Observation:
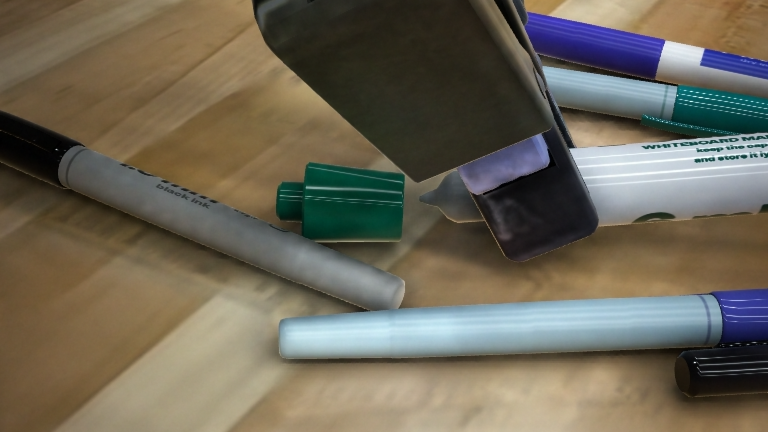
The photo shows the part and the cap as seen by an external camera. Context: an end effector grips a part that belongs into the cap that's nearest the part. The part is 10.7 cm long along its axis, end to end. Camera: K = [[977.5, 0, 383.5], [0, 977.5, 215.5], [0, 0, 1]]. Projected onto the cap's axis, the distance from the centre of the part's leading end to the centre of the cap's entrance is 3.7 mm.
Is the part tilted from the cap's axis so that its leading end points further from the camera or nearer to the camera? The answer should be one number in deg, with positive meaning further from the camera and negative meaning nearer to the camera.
4
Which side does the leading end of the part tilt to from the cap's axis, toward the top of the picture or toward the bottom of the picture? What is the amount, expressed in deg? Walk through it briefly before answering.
Leading end at (419, 199)
50 mm back along its center line: (643, 181)
If it were straight, that would be at (640, 209)
The difference has a component of 27.7 px toward the top of the picture
At about 4.47 px/mm, that's 27.7 / 4.47 = 6.2 mm
Its rear end leans asin(6.2 / 50) = 7° that way, so its leading end points toward the bottom of the picture
Answer: Down, 7 degrees
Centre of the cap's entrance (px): (402, 207)
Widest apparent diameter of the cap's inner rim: 62 px
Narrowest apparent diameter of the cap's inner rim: 1 px
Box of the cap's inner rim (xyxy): [401, 176, 404, 238]
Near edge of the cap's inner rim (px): (403, 207)
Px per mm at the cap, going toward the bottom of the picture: 4.4
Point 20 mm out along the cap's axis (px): (490, 211)
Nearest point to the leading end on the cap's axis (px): (418, 208)
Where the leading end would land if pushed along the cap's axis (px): (403, 198)
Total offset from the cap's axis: 2.3 mm
